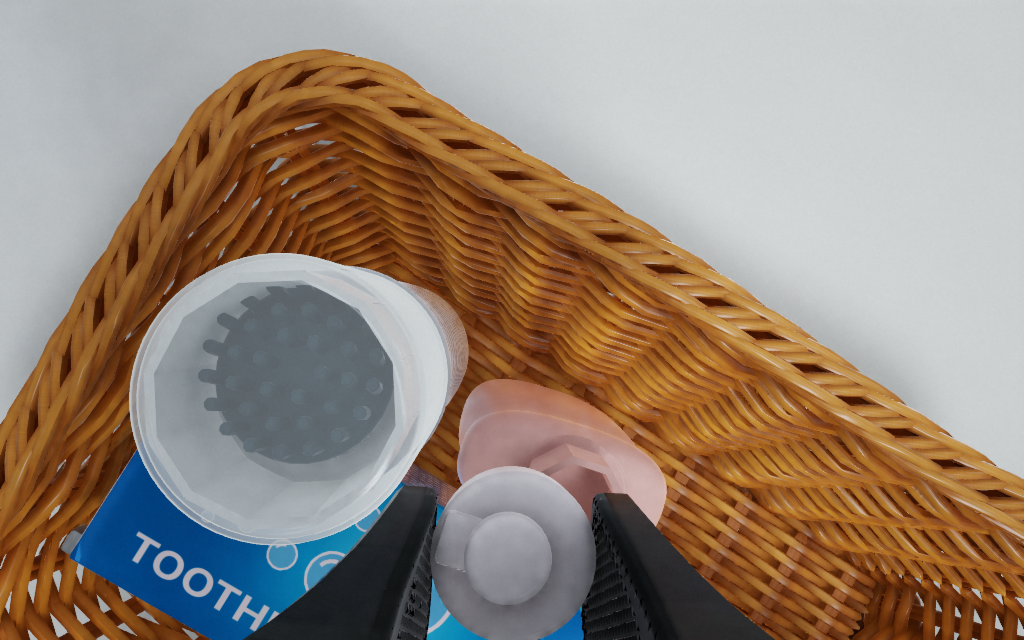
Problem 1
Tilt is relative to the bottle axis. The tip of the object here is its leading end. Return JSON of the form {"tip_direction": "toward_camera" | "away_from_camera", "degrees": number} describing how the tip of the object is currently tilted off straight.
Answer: {"tip_direction": "away_from_camera", "degrees": 8}
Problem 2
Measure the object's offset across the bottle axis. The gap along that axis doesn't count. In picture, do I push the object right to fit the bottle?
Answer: Yes
